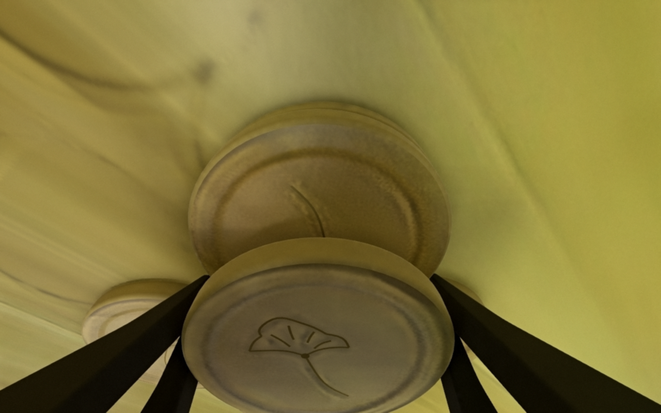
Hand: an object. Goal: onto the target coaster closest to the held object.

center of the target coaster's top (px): (321, 248)
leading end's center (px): (319, 334)
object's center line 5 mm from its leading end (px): (319, 349)
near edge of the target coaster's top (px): (323, 118)
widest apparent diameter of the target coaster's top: 265 px
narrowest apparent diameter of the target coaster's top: 204 px
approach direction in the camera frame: [-0.01, -0.56, 0.83]
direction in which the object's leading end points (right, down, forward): [-0.01, -0.50, 0.86]
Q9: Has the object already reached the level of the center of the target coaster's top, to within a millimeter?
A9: no
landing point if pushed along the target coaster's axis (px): (320, 302)
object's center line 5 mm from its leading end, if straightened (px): (319, 349)
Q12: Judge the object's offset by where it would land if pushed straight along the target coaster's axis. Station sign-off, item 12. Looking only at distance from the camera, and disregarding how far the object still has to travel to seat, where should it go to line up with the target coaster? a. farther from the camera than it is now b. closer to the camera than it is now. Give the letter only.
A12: b
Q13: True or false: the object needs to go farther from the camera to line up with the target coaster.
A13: False
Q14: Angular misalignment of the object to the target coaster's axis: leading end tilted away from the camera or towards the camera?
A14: away
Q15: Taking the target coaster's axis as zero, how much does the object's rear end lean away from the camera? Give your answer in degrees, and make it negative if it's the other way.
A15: -4
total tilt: 4°
